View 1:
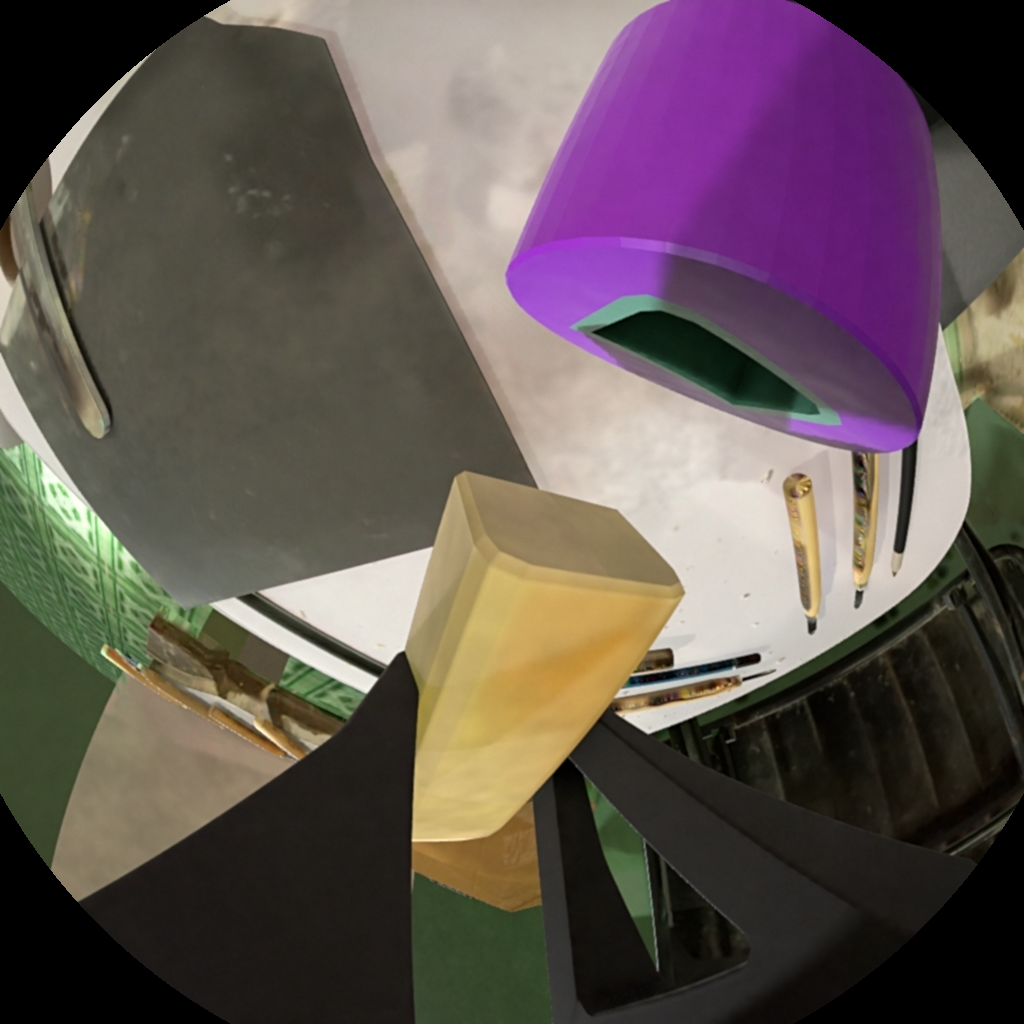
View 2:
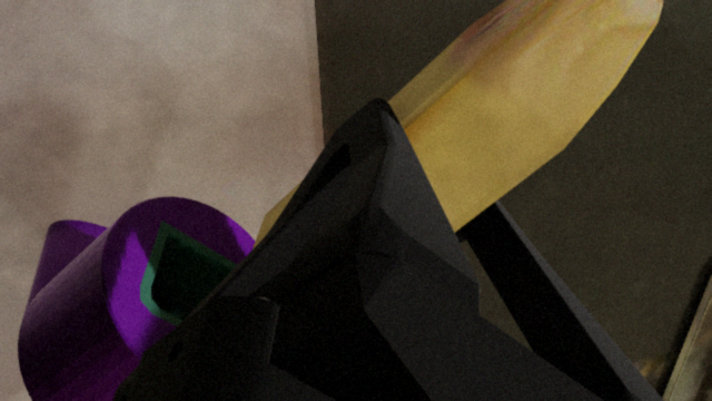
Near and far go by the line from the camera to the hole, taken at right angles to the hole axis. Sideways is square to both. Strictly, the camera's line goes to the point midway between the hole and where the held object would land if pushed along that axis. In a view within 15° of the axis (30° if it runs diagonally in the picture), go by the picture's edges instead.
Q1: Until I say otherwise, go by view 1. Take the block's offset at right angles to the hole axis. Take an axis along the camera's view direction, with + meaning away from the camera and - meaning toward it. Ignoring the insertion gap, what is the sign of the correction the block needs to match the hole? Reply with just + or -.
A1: +
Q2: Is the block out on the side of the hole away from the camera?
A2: No
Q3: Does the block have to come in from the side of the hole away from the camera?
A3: No
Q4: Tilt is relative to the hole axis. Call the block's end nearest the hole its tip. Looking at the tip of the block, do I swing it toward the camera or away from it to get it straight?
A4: Away
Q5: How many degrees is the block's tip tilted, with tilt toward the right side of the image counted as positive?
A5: 2.8°
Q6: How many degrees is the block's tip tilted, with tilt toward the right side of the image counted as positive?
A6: 2.8°
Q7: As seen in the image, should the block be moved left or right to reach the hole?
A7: Right
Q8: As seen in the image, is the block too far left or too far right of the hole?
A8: Too far left
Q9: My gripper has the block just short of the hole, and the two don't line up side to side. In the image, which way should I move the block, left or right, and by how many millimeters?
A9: Right, 8.4 mm
